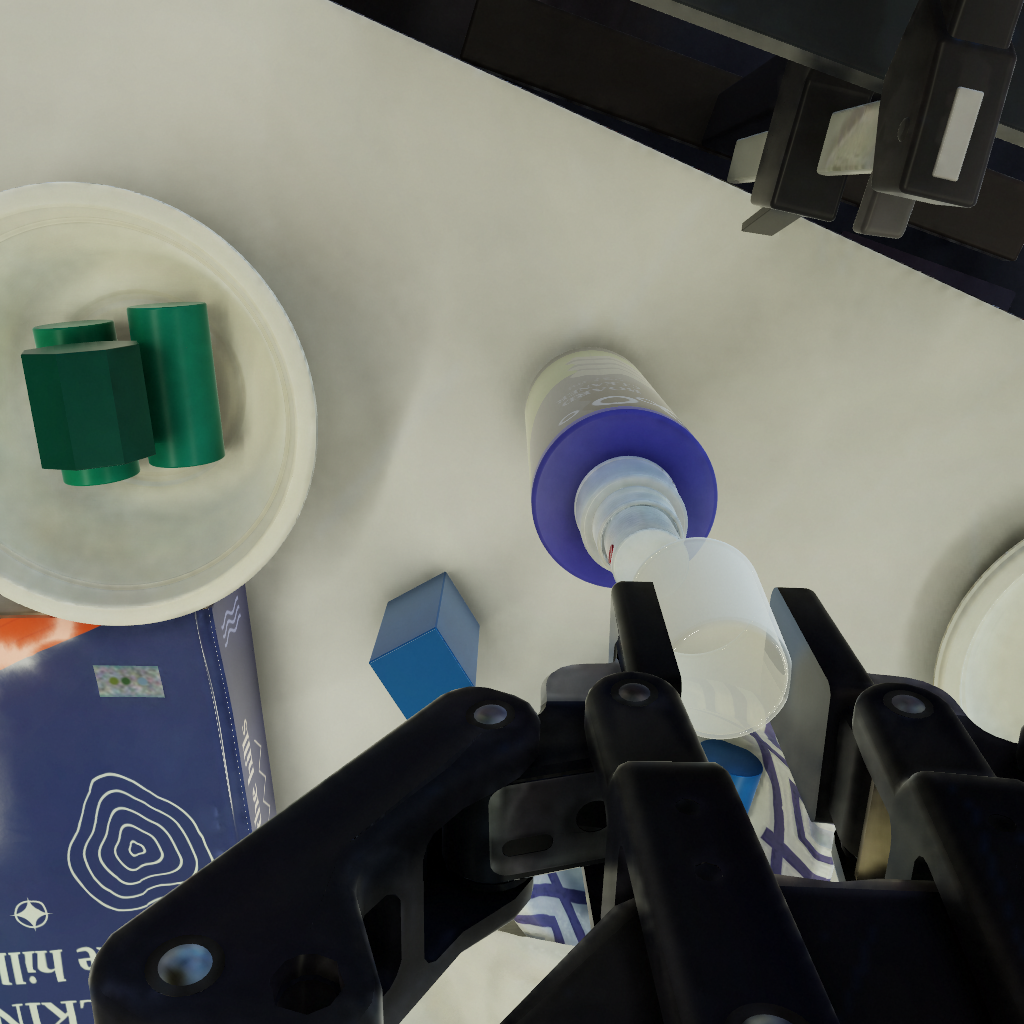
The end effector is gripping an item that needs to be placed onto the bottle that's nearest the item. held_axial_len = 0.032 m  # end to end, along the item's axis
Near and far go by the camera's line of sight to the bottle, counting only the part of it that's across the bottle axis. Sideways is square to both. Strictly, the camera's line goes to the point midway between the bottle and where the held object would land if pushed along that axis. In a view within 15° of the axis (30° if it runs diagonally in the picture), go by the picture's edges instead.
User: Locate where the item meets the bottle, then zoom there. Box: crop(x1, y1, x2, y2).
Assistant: crop(490, 380, 870, 760)
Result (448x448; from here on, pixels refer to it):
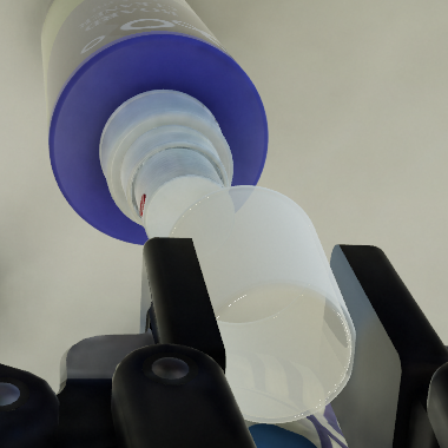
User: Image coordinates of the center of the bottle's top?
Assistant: (189, 219)
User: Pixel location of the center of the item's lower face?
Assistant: (240, 257)
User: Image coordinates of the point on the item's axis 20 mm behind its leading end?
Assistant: (262, 315)
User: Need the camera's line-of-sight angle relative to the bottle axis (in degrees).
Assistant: 21
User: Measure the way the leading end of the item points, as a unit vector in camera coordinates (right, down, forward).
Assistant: [0.02, -0.33, 0.94]
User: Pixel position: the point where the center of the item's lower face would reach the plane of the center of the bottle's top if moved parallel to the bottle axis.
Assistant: (208, 188)
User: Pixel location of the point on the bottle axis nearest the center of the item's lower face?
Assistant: (218, 293)
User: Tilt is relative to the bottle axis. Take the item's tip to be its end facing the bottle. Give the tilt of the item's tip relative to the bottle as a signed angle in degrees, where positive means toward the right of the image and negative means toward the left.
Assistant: +2°
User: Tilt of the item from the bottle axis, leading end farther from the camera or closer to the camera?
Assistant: Closer
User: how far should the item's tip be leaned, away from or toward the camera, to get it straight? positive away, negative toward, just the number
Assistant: +2°
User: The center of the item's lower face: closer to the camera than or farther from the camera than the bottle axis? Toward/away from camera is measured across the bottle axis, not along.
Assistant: Closer
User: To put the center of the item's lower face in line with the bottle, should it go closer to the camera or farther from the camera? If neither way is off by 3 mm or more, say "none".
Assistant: Farther
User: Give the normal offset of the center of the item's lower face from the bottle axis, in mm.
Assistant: 7
